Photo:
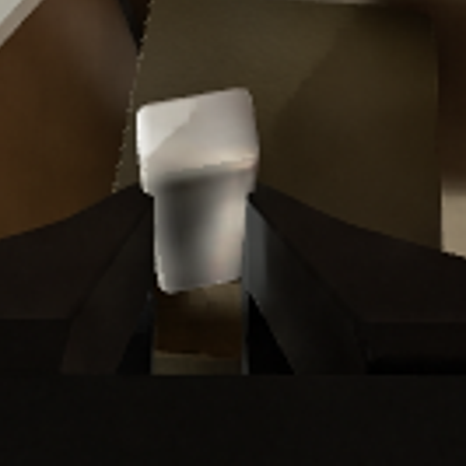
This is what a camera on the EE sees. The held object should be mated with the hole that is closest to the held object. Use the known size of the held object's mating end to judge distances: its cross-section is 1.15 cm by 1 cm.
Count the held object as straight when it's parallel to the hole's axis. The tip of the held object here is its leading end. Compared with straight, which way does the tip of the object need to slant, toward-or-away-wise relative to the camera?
Toward the camera
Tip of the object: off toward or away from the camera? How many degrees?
Away, 7°
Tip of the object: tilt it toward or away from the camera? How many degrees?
Toward, 7°
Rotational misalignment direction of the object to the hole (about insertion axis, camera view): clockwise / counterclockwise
counterclockwise
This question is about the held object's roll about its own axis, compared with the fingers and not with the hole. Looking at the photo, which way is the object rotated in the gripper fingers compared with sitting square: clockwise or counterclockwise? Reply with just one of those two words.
counterclockwise
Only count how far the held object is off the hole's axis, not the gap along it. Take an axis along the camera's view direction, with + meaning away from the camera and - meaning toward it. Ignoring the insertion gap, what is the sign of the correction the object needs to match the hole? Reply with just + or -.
-
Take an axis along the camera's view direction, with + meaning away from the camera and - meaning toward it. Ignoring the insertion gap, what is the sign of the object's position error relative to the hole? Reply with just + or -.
+
